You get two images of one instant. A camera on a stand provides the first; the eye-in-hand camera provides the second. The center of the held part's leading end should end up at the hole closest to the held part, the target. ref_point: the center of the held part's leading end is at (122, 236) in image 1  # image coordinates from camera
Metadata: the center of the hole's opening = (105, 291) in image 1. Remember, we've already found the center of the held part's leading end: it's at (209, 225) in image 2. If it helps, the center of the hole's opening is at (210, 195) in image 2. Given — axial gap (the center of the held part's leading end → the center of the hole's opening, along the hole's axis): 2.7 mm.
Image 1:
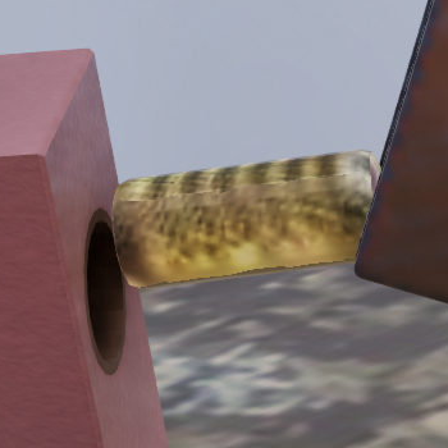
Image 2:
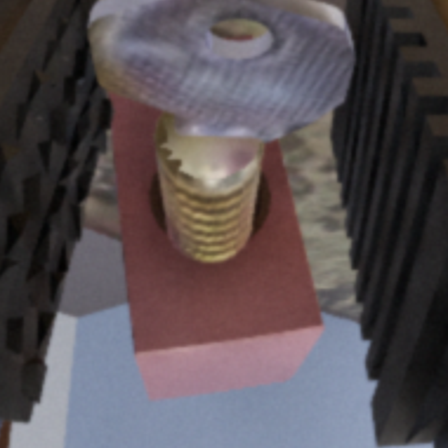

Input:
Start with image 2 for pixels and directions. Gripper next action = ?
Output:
Tilt the held part's rear end 3° away from the viewer, pivoting on its leading end. Shift the held part 6 mm away from the viewer. Then guide it straight in.
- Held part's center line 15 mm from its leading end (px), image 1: (253, 219)
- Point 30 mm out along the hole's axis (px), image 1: (370, 275)
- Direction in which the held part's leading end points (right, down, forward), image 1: [-0.98, 0.13, 0.12]
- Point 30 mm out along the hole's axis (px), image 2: (216, 81)
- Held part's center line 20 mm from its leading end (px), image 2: (209, 167)
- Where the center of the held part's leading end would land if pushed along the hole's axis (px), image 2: (208, 233)
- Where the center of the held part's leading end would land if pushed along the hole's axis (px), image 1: (98, 237)
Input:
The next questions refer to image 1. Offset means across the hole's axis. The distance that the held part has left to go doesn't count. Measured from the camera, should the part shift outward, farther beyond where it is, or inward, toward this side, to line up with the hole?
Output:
Outward
